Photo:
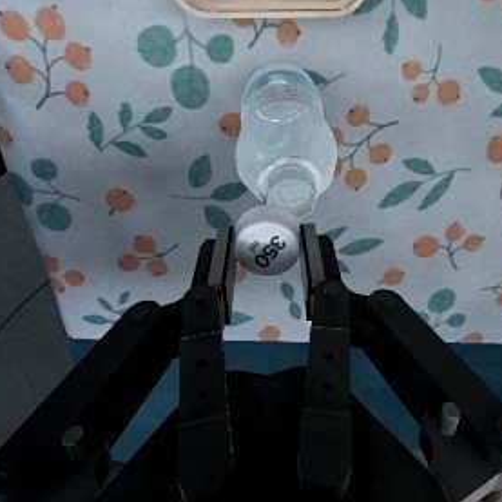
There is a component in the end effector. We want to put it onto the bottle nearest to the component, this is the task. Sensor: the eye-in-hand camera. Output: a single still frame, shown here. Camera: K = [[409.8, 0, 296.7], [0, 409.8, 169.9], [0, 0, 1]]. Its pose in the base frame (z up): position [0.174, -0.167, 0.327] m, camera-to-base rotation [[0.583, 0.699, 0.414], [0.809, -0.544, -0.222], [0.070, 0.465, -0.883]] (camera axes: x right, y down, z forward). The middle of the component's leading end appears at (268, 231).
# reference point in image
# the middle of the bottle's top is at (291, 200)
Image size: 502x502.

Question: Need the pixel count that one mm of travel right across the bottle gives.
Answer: 2.1
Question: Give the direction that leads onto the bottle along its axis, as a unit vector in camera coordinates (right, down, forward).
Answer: [-0.07, -0.46, 0.88]
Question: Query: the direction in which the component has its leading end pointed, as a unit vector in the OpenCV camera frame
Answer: [-0.01, -0.46, 0.89]
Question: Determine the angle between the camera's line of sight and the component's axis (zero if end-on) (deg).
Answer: 36°
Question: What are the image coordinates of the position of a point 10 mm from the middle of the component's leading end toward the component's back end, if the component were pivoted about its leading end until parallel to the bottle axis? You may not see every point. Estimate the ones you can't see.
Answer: (268, 244)
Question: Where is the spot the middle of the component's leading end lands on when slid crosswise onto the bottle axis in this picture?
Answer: (292, 209)
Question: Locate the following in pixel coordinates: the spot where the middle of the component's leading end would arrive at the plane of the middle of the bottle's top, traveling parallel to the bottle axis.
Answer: (268, 222)
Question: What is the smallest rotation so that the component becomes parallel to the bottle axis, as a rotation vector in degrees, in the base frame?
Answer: [-3, 2, 0]
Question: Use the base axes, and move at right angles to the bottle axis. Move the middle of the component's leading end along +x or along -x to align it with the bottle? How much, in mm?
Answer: -x, 2.7 mm
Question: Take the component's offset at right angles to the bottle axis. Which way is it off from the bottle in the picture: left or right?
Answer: Left
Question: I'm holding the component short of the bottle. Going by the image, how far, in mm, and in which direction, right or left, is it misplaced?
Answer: 11.7 mm, left
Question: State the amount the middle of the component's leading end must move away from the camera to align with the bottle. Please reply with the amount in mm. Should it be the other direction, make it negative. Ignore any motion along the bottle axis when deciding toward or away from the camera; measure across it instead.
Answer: -11.2
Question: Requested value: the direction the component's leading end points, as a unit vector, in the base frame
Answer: [0.04, 0.04, -1.00]
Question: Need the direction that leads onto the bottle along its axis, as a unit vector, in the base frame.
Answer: [0.00, 0.00, -1.00]
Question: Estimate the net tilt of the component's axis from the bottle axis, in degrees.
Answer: 3°
